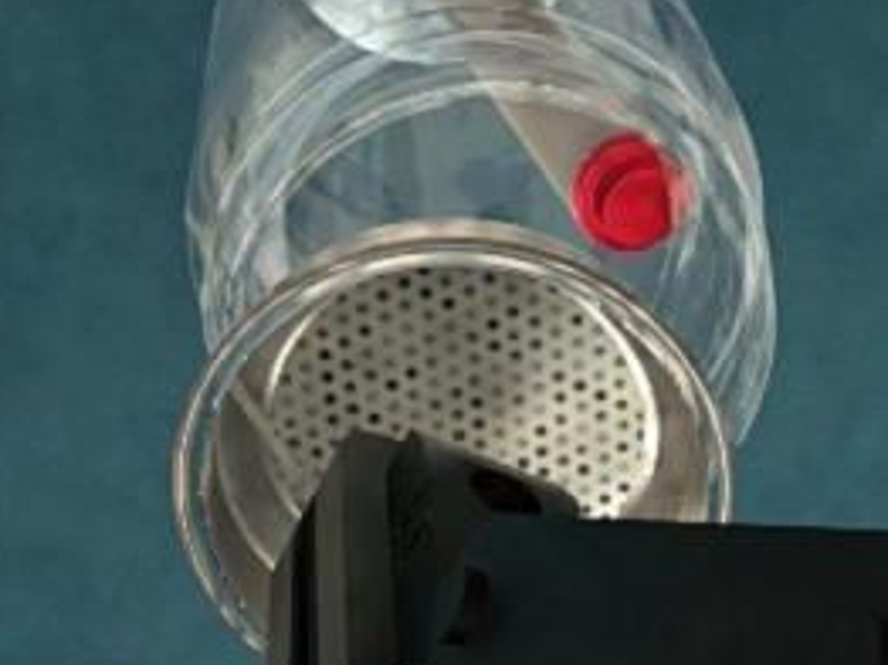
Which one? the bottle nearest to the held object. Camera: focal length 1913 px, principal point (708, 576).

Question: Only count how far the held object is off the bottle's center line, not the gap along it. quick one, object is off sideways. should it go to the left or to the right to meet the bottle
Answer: to the right

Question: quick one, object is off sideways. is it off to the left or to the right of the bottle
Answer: to the left

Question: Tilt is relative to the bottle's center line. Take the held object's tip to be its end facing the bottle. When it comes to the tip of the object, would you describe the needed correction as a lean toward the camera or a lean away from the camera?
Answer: Toward

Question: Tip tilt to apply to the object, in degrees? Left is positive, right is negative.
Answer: +3°

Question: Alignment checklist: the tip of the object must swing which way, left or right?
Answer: left

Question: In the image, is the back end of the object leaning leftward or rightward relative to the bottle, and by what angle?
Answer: Leftward, 3°
